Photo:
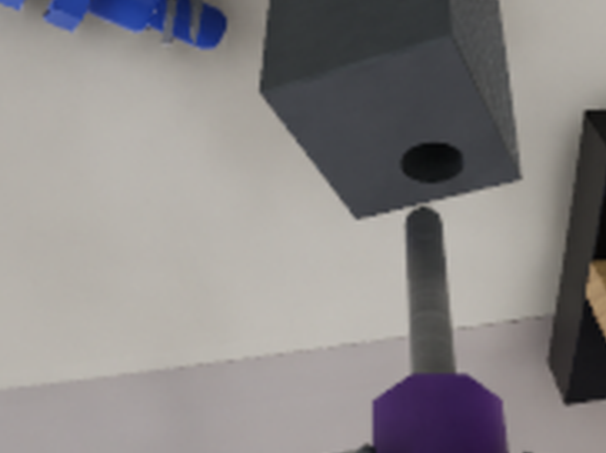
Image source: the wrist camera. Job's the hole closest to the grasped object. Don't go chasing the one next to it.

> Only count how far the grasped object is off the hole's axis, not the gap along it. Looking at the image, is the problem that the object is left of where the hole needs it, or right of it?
It's left of it.
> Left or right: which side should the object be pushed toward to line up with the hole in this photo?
right
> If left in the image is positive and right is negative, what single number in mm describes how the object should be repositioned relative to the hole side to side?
-2 mm
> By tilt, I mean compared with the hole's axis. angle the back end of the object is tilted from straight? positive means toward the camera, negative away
+18°
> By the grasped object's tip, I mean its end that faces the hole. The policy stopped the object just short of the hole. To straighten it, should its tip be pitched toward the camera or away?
Its tip should be pitched toward the camera.
